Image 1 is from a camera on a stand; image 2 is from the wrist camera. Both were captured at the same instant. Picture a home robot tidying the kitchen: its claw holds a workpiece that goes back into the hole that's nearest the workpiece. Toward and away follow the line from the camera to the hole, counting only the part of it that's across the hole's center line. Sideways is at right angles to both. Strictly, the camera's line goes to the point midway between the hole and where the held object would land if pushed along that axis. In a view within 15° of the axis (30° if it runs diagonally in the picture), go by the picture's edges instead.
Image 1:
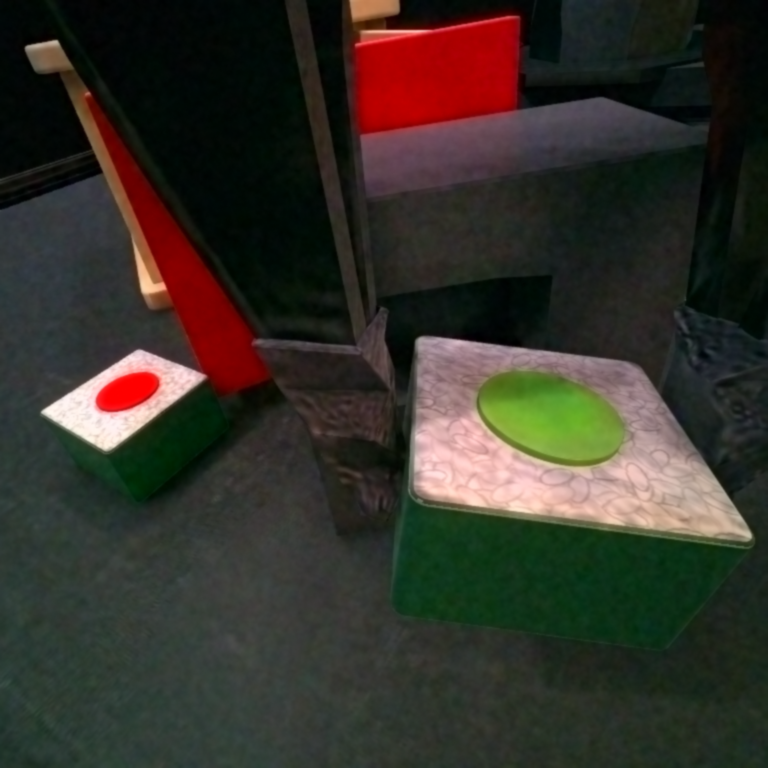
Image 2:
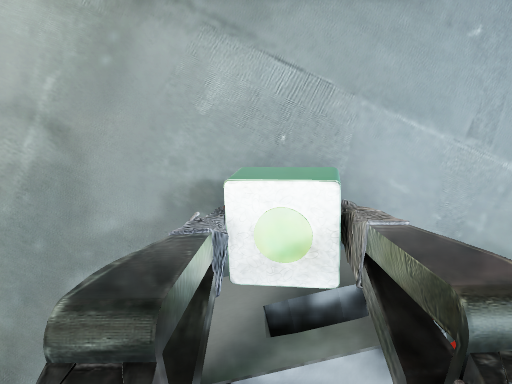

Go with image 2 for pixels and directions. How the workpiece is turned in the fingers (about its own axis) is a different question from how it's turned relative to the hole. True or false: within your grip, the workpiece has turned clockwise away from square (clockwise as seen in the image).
True
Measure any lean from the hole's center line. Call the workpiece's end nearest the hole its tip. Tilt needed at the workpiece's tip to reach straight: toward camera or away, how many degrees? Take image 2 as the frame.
Toward, 4.2°
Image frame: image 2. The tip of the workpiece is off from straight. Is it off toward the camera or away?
away
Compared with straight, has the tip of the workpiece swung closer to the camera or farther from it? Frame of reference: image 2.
farther
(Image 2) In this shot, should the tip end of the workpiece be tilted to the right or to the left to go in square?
It should be tilted to the right.
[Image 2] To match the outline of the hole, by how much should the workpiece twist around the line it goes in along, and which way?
Anticlockwise, 13.1°.
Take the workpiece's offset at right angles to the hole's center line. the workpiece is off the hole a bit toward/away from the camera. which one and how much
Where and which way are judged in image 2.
away, 3.0 mm
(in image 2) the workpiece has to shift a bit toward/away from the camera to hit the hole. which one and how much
toward, 3.0 mm
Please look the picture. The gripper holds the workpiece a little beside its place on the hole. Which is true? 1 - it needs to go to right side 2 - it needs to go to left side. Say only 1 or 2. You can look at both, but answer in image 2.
1
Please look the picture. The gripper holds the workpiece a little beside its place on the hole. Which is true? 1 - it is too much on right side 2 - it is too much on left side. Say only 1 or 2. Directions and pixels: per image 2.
2
